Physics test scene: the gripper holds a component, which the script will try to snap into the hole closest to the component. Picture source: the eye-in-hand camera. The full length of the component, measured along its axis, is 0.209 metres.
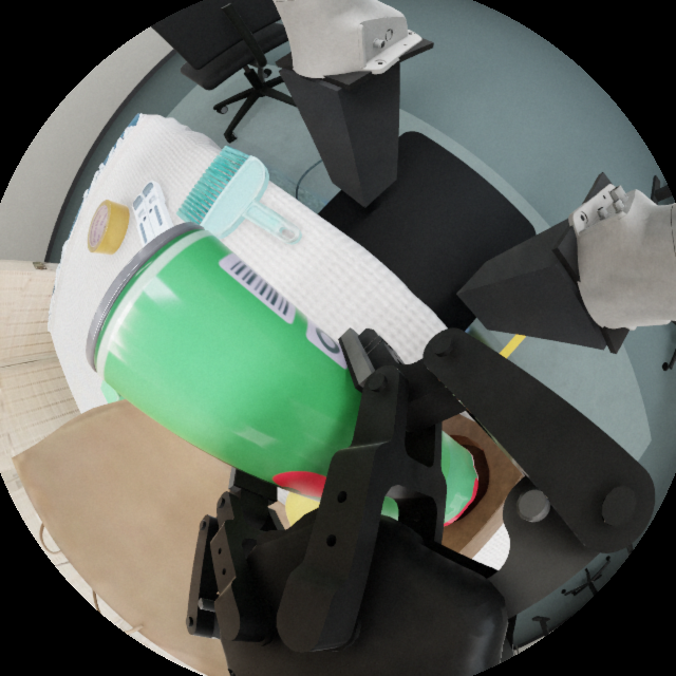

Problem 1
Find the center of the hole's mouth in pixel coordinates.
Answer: [444, 478]
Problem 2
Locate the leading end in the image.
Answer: [433, 483]
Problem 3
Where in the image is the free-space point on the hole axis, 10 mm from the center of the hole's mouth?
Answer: [438, 475]
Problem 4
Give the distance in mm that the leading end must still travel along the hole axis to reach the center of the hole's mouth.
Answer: 4.9 mm
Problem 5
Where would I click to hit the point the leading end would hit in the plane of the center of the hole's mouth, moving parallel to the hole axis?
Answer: [436, 485]
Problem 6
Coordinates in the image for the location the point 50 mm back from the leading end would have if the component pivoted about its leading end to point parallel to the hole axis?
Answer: [398, 465]
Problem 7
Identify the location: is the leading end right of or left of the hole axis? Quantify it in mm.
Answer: Left, 7.2 mm
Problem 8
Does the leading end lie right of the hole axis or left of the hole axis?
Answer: Left
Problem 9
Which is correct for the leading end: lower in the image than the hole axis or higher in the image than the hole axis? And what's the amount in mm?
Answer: Lower, 2.7 mm
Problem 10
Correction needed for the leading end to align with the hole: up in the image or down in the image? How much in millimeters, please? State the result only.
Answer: Up, 2.7 mm
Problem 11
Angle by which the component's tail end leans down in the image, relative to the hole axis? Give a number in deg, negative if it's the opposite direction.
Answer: 2
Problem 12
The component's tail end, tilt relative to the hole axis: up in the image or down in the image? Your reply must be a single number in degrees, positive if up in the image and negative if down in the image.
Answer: -2
